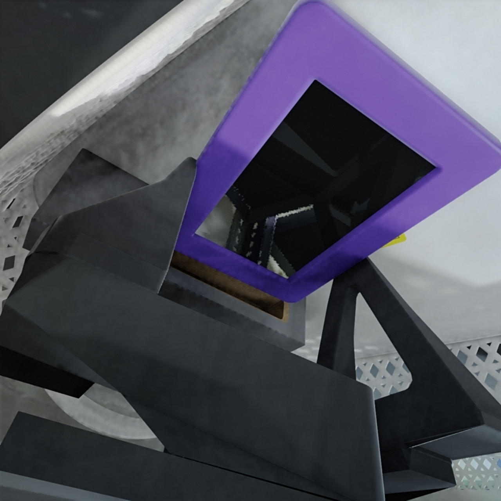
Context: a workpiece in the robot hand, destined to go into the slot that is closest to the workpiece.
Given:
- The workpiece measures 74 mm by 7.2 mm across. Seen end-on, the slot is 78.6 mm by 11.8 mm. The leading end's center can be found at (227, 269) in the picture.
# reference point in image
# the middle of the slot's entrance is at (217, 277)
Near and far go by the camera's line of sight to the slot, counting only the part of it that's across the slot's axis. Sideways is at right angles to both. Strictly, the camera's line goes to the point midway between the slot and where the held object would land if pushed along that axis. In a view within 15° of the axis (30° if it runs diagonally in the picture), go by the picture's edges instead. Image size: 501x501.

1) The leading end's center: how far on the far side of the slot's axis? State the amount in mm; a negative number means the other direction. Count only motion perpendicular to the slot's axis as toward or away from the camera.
0.5

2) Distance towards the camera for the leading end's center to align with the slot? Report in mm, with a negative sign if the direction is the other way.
0.5

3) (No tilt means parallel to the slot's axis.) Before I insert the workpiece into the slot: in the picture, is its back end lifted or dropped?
Lifted

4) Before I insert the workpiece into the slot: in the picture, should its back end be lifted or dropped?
Dropped

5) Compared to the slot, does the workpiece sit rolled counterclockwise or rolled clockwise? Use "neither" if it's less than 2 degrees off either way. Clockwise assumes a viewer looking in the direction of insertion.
neither

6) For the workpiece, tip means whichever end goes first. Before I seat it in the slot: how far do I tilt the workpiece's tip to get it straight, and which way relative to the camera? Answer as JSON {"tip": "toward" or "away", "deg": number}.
{"tip": "toward", "deg": 3}

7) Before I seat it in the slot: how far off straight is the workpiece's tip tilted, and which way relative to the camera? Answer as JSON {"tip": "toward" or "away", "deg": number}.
{"tip": "away", "deg": 3}

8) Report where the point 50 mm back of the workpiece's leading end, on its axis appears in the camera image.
(293, 205)

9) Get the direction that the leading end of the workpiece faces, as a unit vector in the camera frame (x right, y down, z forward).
[-0.52, 0.49, 0.70]

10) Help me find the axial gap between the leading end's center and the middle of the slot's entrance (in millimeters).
8.1 mm

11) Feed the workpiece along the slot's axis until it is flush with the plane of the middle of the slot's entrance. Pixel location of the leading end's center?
(218, 277)

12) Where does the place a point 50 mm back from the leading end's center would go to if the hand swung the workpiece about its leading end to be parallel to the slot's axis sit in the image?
(299, 206)

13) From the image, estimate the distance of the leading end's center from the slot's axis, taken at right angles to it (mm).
0.5 mm
